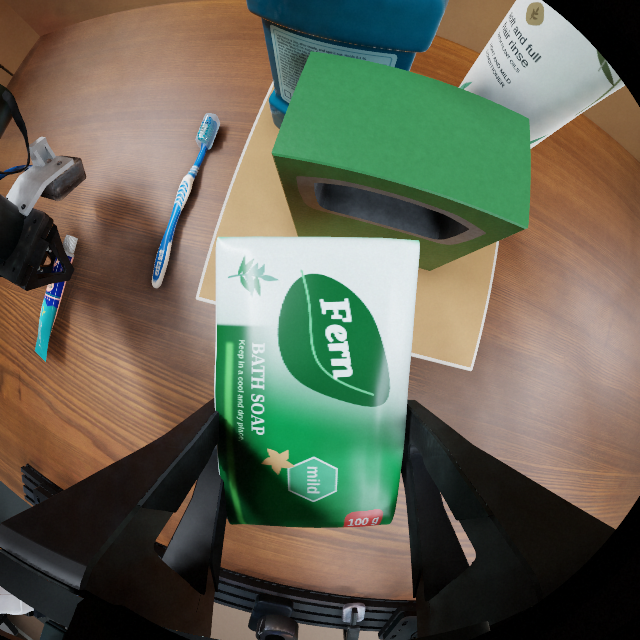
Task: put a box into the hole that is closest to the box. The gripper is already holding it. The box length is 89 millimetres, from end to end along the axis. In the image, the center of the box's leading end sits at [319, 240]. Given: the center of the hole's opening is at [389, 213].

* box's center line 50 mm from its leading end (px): [316, 408]
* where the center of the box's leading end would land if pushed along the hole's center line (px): [335, 177]
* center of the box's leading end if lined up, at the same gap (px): [377, 267]
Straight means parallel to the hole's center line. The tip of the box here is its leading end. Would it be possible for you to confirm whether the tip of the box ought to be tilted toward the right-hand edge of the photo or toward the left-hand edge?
It ought to be tilted toward the right-hand edge.
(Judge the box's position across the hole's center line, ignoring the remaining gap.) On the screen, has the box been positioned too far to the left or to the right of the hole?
It has been positioned too far to the left.
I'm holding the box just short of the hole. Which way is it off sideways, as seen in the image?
Left.
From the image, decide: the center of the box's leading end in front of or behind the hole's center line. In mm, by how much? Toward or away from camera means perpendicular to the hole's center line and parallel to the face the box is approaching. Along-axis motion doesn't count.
in front, 19.8 mm
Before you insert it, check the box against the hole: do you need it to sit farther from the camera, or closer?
Farther
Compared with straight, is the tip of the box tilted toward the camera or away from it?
The tip is tilted 2° toward the camera.
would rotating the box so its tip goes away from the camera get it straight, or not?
yes
